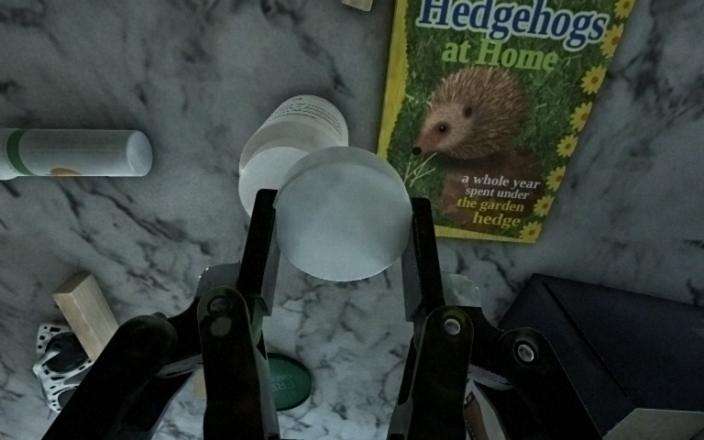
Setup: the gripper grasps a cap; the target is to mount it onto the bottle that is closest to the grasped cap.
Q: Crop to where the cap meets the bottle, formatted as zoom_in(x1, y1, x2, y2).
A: zoom_in(210, 40, 520, 350)
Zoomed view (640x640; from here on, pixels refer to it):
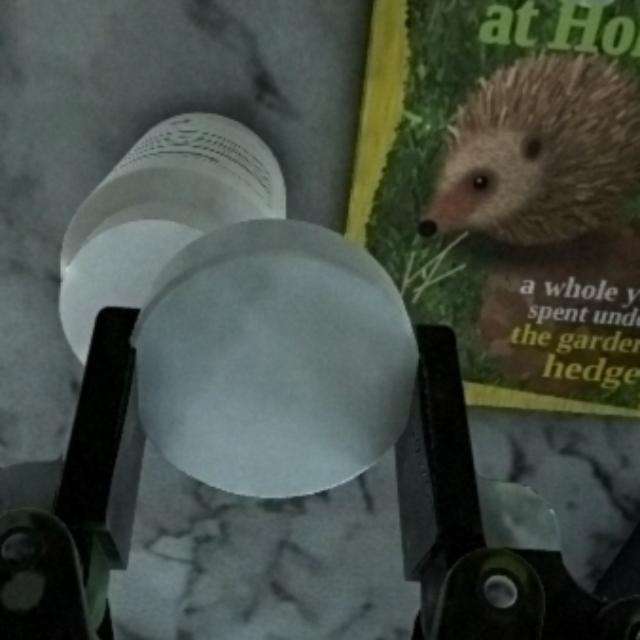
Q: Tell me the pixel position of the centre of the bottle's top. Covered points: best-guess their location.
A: [160, 317]
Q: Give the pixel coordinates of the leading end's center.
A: [274, 348]
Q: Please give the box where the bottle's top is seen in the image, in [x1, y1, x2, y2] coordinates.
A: [58, 219, 261, 403]
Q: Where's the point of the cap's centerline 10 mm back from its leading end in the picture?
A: [273, 378]
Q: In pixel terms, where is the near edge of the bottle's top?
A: [176, 221]
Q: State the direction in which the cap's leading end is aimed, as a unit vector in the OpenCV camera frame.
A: [-0.01, -0.52, 0.85]
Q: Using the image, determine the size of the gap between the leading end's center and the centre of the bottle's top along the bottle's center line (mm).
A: 21.9 mm
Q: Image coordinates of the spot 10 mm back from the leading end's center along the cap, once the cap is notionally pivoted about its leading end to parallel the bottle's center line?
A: [273, 376]
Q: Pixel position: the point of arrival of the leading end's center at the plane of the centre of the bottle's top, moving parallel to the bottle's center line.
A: [275, 298]
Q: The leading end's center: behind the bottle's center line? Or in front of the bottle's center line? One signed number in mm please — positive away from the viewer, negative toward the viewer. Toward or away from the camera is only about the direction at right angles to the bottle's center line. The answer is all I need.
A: -9.4
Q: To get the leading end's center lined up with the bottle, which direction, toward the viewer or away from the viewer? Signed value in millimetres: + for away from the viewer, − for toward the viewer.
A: 9.4
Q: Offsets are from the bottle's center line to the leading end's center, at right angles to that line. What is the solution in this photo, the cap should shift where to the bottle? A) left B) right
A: A
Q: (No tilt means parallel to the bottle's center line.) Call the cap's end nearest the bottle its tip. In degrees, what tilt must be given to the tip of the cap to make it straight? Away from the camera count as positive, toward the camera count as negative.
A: +2°
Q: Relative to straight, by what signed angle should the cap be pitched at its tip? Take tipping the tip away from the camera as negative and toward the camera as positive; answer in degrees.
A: -2°
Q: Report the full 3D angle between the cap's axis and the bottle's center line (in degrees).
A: 3°
